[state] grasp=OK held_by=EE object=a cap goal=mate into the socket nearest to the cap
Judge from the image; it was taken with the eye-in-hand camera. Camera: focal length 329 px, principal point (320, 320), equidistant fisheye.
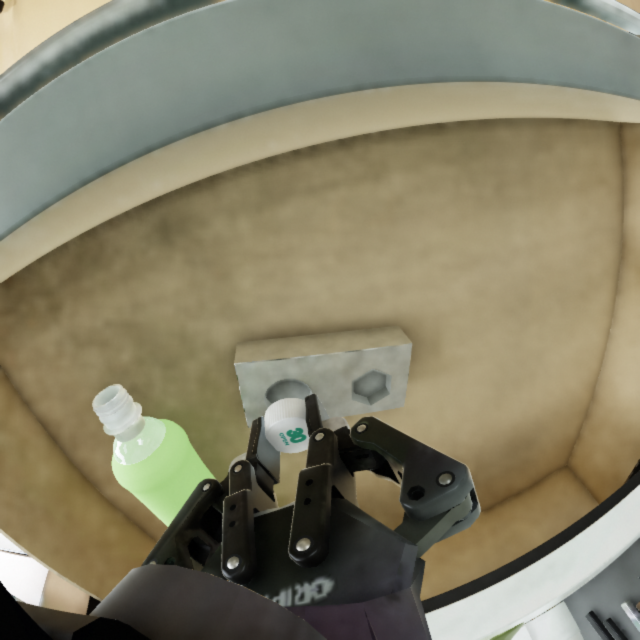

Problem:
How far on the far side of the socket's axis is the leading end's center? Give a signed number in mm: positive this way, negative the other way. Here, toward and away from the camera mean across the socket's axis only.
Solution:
-4
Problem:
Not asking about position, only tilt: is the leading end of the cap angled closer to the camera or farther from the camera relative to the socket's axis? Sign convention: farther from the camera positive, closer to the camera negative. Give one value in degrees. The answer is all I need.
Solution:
-2
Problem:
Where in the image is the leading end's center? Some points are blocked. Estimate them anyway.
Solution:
(290, 417)
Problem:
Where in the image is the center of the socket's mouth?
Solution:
(288, 398)
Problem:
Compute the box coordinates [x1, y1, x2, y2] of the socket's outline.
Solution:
[264, 379, 312, 416]
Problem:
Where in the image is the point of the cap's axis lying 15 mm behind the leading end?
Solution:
(292, 435)
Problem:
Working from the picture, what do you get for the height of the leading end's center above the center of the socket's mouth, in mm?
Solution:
22 mm
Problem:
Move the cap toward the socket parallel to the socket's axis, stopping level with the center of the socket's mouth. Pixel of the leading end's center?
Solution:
(287, 393)
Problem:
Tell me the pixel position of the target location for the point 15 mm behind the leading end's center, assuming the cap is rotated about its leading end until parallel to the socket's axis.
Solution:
(292, 435)
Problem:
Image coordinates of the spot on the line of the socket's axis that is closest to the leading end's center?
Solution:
(291, 421)
